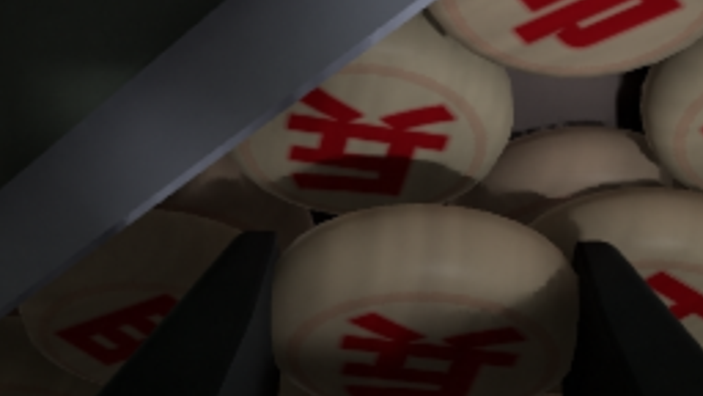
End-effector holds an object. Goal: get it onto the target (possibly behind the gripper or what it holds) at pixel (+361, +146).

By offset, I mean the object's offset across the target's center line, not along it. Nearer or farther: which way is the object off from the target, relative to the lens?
Farther
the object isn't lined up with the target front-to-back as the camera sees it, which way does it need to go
forward, toward the camera
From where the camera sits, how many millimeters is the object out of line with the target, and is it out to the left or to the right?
5.7 mm, to the right
